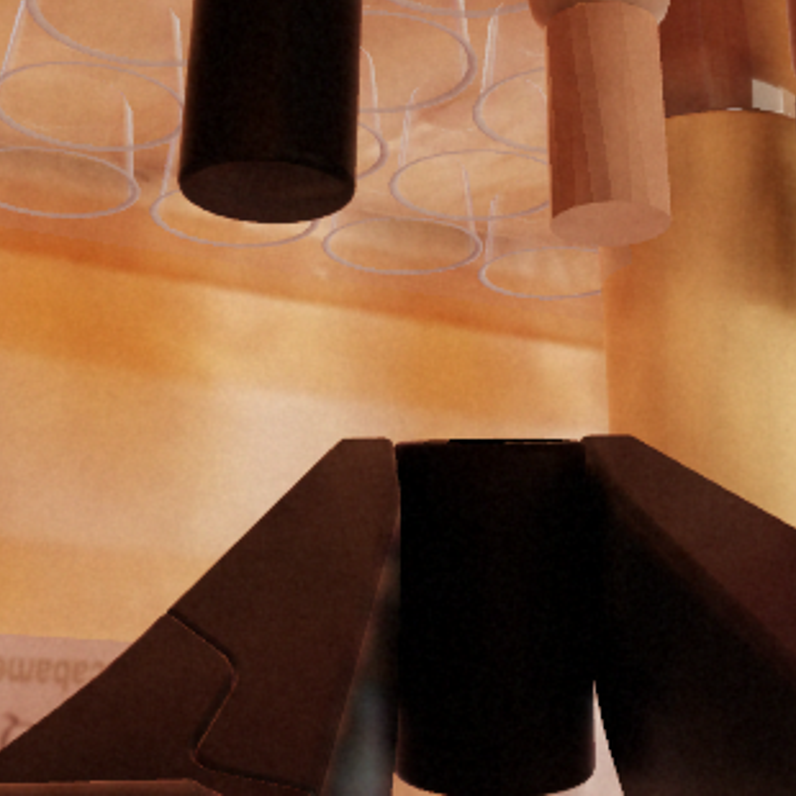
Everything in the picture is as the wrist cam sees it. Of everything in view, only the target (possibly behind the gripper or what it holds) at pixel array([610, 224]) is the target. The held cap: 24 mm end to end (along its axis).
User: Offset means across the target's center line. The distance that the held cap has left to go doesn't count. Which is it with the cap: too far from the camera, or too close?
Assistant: Too close to the camera, 15.1 mm.
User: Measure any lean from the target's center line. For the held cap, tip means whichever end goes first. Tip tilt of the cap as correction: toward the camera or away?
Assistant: As correction, the tip should be tilted 15° away from the camera.
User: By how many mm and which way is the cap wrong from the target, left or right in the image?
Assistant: 10.5 mm left
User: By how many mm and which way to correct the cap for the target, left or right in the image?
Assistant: 10.5 mm right
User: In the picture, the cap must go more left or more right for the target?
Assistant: More right
